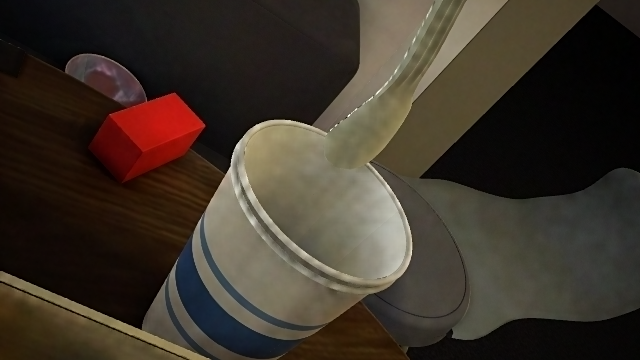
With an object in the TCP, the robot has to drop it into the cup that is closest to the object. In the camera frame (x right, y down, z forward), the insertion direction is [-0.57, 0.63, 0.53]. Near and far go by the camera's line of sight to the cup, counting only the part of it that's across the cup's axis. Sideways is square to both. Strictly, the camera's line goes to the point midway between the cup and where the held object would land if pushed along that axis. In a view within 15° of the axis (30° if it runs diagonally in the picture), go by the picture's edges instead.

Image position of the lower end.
(352, 167)
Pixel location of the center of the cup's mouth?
(330, 196)
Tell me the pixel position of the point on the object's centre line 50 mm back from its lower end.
(398, 90)
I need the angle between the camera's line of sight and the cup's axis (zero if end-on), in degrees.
58 deg
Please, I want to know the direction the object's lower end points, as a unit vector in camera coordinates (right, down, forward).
[-0.29, 0.53, 0.80]
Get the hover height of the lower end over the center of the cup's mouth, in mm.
19.5 mm
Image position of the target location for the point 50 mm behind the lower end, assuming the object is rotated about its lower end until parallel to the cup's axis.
(432, 80)
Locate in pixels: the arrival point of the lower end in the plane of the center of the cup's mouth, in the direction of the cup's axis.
(324, 197)
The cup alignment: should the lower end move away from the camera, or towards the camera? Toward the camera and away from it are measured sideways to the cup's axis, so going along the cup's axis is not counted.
away
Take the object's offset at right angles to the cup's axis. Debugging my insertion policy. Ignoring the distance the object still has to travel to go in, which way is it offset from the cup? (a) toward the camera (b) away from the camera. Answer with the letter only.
a
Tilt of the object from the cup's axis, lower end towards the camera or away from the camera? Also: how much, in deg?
away, 22 deg
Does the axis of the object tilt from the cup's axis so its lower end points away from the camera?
yes
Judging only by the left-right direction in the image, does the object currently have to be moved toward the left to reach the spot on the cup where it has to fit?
No
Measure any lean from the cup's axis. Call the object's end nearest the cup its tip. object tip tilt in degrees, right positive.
7
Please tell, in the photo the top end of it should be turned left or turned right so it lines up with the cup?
right
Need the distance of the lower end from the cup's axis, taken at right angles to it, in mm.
3.9 mm
